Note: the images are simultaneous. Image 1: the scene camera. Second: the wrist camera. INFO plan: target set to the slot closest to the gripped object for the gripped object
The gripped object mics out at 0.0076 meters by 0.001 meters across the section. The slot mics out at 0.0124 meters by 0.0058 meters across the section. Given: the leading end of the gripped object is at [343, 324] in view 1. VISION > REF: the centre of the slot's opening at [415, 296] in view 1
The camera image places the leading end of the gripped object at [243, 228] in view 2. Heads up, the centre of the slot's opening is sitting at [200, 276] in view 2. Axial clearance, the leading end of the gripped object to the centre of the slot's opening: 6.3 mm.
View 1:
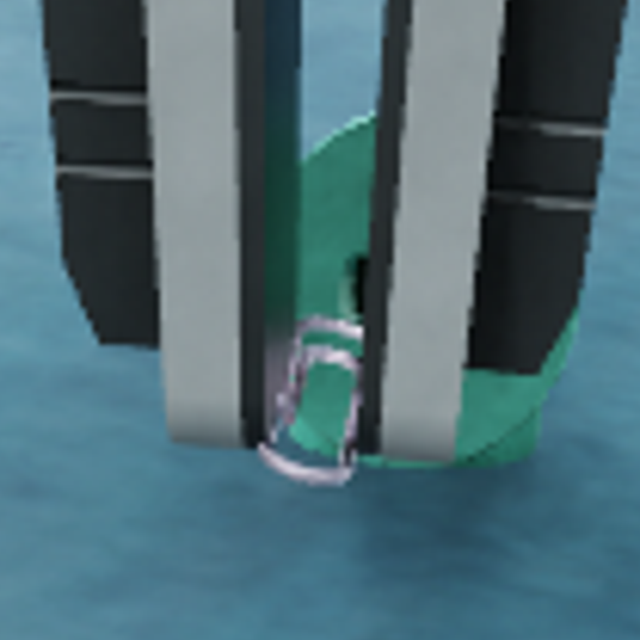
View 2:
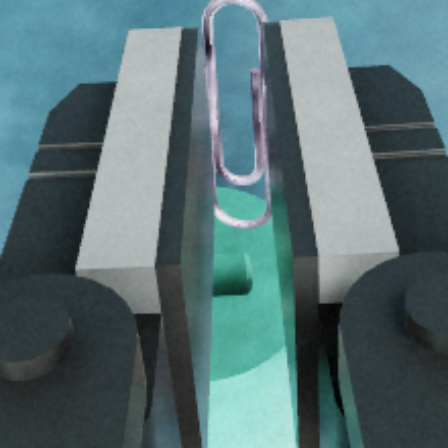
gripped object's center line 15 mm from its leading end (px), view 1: [326, 397]
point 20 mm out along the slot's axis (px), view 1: [409, 310]
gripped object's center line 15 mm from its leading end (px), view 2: [236, 116]
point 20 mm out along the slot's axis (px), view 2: [184, 169]
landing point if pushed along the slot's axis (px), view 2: [245, 258]
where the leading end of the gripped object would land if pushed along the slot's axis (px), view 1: [348, 319]
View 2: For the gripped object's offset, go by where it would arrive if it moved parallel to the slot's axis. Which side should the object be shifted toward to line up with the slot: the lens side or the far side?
the lens side
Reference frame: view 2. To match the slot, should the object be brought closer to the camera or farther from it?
Closer
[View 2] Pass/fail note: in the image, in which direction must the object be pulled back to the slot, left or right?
Left
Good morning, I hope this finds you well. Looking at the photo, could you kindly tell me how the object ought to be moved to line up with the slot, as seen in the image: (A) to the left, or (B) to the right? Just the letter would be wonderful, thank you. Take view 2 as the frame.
A
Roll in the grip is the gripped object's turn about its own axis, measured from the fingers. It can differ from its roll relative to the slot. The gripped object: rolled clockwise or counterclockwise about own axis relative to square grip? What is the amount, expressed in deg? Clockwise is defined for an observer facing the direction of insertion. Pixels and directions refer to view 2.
12° clockwise
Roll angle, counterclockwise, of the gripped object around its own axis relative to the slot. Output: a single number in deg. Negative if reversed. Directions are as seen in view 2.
-13
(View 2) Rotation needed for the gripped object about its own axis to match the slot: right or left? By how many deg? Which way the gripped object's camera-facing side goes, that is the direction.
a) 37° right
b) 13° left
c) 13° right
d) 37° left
c
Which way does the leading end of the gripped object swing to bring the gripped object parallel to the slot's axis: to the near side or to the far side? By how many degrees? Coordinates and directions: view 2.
16° to the far side
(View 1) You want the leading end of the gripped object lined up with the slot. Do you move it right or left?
right
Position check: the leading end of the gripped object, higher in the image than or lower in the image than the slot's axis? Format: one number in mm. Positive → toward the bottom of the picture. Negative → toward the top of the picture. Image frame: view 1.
1.8
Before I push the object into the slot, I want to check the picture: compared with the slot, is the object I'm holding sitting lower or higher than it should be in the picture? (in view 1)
lower
